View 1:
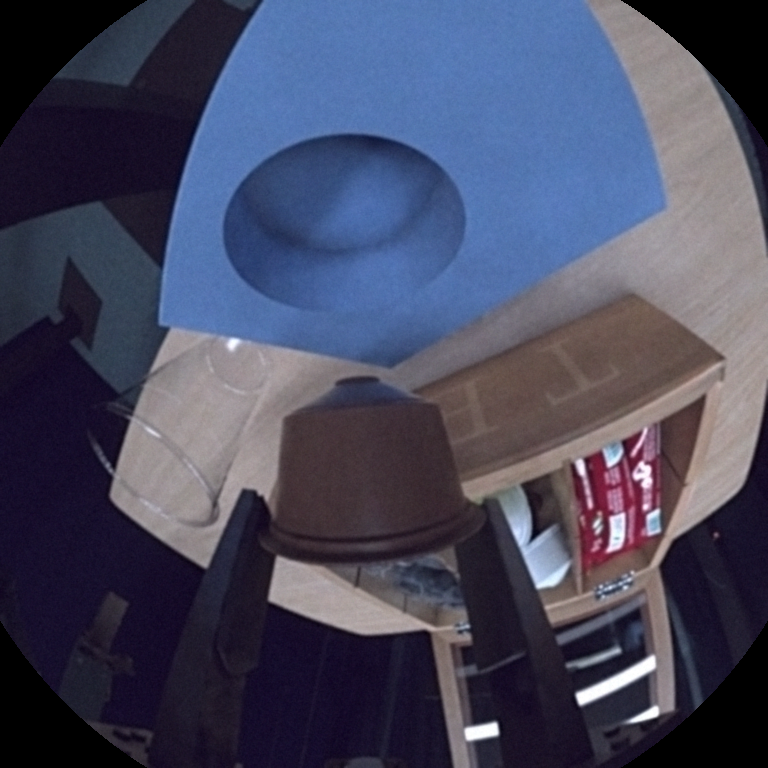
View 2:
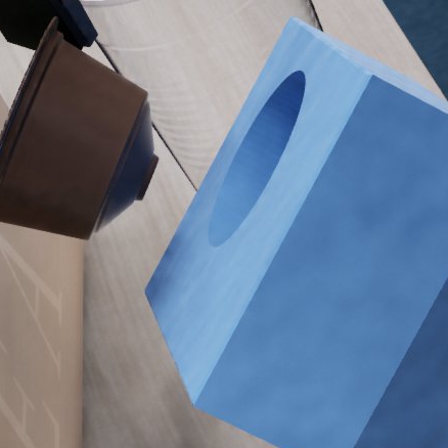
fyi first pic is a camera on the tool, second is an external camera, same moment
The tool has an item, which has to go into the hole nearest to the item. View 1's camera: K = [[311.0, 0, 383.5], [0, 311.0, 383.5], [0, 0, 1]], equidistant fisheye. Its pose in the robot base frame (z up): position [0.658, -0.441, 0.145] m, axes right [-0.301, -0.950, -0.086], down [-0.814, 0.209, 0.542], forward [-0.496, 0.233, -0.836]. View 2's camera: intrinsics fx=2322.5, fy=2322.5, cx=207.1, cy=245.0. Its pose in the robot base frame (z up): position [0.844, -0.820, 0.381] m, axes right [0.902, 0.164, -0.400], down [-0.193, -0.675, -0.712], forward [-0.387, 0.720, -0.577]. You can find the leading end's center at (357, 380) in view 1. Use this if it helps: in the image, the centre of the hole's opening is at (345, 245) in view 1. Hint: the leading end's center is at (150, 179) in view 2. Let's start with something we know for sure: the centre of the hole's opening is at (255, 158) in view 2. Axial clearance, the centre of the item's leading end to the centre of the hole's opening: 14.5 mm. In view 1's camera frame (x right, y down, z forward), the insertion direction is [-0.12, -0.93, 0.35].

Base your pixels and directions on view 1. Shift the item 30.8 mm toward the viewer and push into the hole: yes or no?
No. Tilt the item's back end 11 degrees toward the viewer, pivoting on its leading end. Then make that move, and guide it straight in.
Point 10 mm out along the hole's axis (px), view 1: (348, 286)
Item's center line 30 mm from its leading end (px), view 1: (369, 502)
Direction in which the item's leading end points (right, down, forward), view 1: [-0.10, -0.98, 0.16]
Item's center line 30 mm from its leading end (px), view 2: (32, 132)
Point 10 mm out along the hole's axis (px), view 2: (217, 138)
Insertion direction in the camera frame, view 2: [0.87, 0.44, 0.21]
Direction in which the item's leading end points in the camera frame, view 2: [0.93, 0.37, 0.04]
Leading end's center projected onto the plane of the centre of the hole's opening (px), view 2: (204, 206)
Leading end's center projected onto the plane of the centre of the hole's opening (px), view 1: (352, 329)
